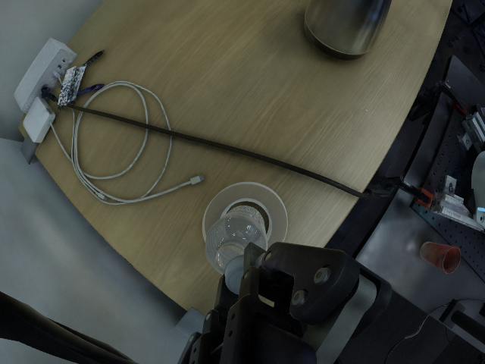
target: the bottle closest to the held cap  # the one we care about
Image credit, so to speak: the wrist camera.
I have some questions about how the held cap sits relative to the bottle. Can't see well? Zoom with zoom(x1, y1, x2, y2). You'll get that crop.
zoom(200, 230, 300, 330)
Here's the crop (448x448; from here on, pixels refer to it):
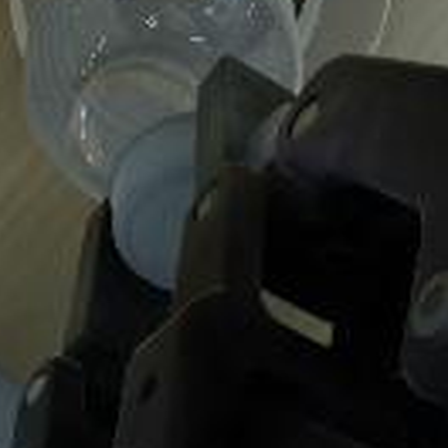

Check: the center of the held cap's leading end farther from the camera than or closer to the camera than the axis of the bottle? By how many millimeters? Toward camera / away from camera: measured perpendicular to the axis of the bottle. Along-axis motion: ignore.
closer, 4.2 mm

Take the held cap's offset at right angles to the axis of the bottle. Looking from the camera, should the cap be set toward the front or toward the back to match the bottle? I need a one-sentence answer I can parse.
It should be set toward the back.

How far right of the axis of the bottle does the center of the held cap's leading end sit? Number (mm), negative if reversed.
12.6

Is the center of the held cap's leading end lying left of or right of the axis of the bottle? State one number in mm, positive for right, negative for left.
12.6

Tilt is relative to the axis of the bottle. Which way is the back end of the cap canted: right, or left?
It's canted right.

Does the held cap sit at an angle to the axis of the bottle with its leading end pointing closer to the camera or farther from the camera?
closer

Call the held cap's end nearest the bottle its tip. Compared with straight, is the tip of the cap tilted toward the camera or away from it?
The tip is tilted 14° toward the camera.
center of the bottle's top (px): (136, 138)
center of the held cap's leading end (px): (201, 186)
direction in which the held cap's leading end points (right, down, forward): [-0.03, -0.25, 0.97]
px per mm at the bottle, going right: 5.5
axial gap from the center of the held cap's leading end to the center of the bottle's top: 26.8 mm
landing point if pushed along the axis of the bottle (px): (209, 135)
